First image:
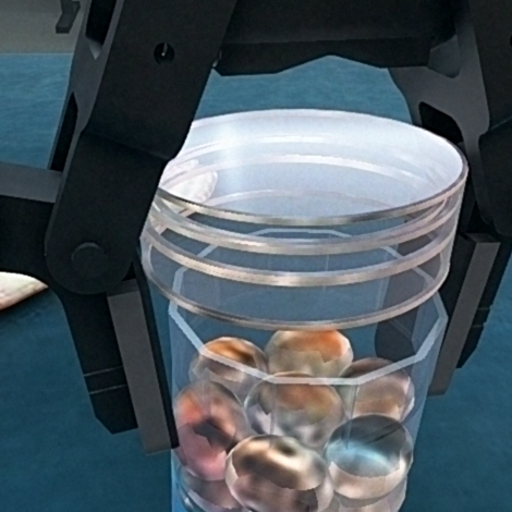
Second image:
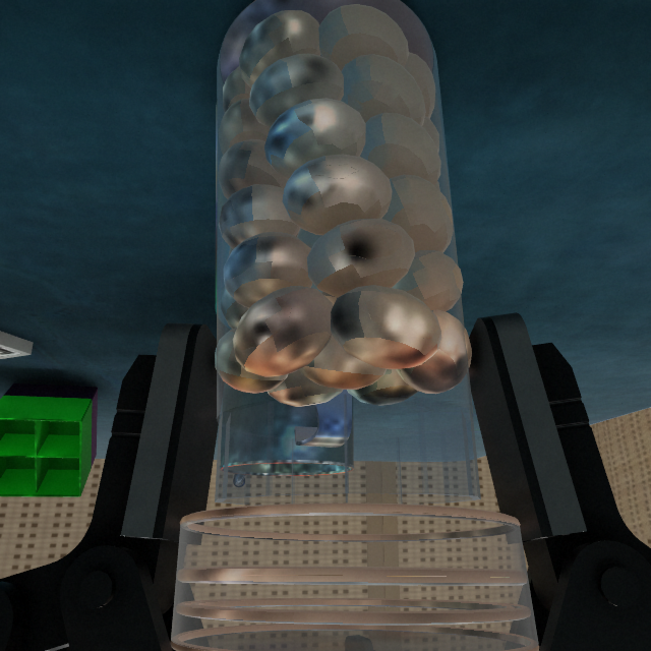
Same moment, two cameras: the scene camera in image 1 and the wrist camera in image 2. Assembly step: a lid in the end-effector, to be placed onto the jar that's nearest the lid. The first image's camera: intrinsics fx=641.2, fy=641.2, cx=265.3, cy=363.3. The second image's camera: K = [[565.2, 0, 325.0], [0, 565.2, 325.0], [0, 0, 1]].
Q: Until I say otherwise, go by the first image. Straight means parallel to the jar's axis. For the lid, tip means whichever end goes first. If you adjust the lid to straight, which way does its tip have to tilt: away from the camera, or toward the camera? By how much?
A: Away from the camera, 4 degrees
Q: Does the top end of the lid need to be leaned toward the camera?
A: Yes
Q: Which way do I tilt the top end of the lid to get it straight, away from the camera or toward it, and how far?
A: Toward the camera, 4 degrees
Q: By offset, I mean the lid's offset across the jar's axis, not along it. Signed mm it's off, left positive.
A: 3 mm
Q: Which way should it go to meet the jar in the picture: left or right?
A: Right
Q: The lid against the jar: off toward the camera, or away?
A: away
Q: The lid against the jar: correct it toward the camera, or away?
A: toward the camera
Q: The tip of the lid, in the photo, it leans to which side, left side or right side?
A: right
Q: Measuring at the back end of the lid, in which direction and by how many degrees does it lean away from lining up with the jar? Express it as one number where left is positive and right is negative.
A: +2°
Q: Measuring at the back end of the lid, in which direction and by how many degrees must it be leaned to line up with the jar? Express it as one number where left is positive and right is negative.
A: -2°
